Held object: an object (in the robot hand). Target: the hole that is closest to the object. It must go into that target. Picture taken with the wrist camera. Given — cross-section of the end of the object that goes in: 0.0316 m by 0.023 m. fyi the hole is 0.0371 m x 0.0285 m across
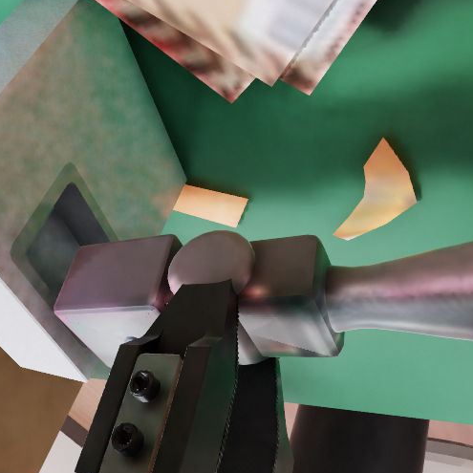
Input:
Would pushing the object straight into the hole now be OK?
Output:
Not yet. Tilt the object's tail end 9 degrees toward the bottom of the picture, pivoting on its leading end. Move the object 14 mm toward the top of the picture and 2 mm nearer to the camera. Then push it straight in.
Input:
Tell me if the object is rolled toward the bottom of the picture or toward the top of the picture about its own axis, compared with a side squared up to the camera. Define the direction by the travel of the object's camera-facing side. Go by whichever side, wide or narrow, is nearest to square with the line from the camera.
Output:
Up
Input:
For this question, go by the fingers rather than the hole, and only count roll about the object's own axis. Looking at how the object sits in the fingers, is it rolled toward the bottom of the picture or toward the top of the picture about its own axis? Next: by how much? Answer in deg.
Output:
Down, 1 degree
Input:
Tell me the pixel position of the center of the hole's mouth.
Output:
[78, 258]
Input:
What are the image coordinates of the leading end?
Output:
[92, 308]
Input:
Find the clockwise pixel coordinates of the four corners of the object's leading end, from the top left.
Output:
[76, 244], [129, 306], [108, 370], [48, 311]
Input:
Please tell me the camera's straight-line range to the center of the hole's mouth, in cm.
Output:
16.4 cm
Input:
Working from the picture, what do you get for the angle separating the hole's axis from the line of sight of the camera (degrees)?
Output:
52 degrees
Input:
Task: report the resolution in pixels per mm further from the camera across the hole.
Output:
2.1
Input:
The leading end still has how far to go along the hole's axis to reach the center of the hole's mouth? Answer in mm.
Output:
6 mm
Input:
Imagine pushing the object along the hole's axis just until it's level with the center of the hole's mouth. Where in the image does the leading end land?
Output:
[77, 306]
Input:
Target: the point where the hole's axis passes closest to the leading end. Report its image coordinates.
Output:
[93, 259]
